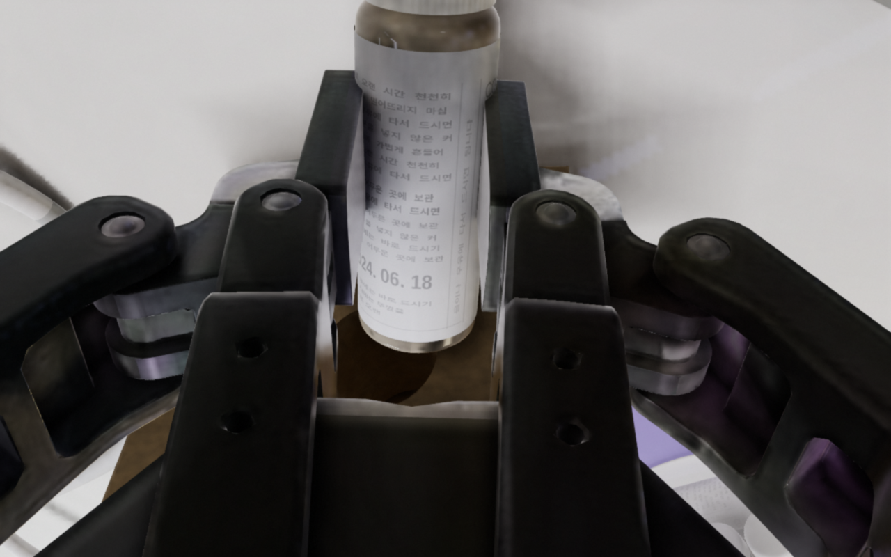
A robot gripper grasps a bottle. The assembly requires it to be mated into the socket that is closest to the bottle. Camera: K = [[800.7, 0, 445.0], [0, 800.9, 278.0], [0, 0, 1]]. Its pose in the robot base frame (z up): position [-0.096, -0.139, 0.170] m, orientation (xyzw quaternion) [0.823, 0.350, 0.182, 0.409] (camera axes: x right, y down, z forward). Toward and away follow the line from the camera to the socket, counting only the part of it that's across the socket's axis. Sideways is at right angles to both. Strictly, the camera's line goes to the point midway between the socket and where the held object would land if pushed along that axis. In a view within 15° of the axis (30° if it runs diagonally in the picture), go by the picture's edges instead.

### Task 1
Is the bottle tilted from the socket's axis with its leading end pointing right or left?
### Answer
left

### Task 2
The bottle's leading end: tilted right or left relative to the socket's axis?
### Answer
left

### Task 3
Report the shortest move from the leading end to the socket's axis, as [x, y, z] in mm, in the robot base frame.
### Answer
[-5.3, -7.9, 3.6]

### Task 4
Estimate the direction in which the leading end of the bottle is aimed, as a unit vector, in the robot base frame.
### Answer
[0.64, -0.69, 0.34]

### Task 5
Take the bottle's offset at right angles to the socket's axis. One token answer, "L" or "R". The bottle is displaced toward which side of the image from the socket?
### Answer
R

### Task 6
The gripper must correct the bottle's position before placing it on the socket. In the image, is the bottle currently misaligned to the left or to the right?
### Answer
To the right

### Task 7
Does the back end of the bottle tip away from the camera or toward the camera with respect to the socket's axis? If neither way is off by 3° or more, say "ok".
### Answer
away

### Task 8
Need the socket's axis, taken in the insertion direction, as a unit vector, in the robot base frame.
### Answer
[0.83, -0.56, 0.00]
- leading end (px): (417,320)
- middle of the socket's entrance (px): (376,354)
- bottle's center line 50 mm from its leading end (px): (425,83)
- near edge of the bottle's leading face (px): (437,355)
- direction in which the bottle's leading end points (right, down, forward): [-0.05, 0.83, 0.55]
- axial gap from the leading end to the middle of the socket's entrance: 5.4 mm
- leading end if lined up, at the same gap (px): (370,340)
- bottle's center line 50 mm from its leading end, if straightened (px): (353,143)
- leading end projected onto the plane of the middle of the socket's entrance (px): (422,335)
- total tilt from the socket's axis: 23°
